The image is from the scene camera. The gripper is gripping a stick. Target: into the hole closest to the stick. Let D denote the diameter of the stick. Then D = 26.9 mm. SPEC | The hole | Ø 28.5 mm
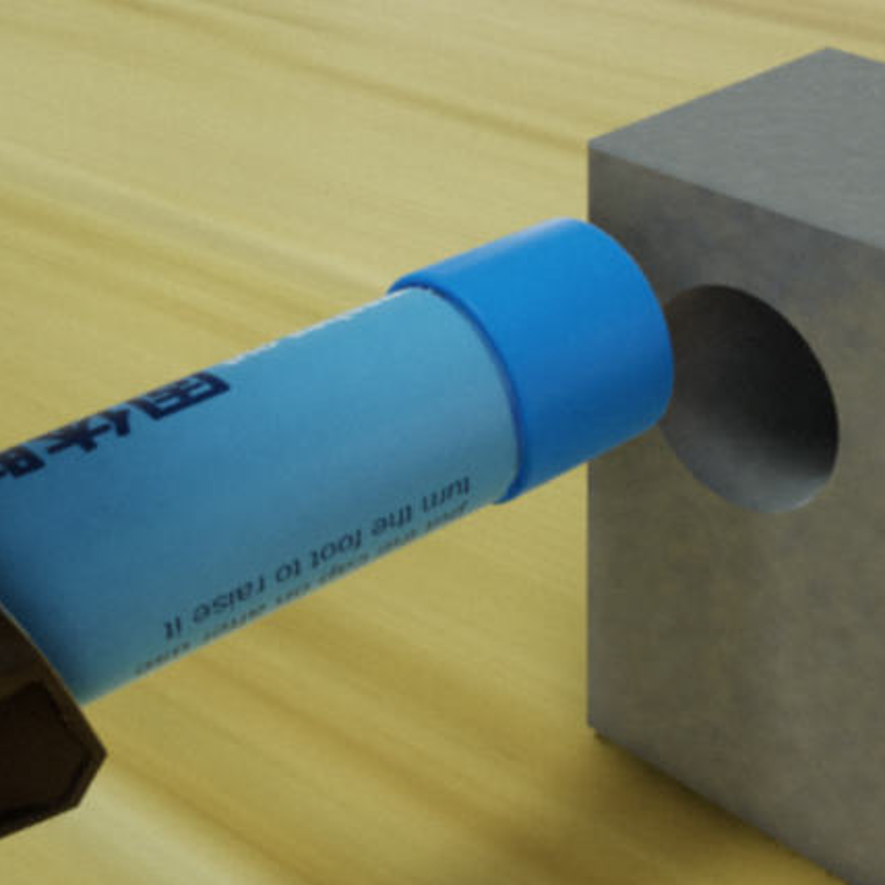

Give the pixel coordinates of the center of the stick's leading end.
[595, 326]
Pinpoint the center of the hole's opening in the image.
[737, 400]
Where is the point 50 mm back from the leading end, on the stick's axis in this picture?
[209, 500]
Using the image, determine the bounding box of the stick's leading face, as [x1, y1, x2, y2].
[521, 215, 676, 432]
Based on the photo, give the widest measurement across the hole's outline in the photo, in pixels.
246 px
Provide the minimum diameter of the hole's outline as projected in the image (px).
170 px
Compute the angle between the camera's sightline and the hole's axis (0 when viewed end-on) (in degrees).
46°
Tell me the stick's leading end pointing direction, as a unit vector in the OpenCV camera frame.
[0.75, -0.37, 0.54]
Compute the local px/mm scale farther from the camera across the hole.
6.1
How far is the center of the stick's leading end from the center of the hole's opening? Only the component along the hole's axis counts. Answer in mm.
10.6 mm
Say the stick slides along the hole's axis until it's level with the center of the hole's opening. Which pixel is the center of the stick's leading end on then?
[657, 296]
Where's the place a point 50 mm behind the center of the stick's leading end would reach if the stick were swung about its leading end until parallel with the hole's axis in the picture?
[237, 501]
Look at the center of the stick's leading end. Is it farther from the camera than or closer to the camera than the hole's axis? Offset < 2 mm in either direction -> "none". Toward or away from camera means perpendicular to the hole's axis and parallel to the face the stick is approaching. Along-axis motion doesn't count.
farther
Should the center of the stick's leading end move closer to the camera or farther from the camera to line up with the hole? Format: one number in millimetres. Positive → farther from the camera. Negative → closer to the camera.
-3.7
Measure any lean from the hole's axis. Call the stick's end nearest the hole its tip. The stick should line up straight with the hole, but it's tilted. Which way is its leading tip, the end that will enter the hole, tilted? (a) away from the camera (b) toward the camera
b
